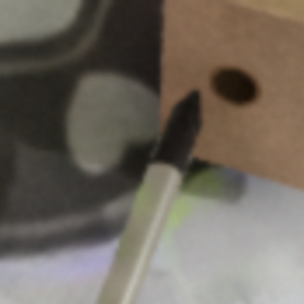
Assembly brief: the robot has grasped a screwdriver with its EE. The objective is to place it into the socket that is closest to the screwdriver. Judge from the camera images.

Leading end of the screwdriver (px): (196, 92)
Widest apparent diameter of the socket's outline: 45 px
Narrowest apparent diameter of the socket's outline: 31 px
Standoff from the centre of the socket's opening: 6.4 mm
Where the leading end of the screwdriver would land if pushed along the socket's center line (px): (209, 62)
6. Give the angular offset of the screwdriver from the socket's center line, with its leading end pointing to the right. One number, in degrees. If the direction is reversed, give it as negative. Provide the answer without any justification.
-3
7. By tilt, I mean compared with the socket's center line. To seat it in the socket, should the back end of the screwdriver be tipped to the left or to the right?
left
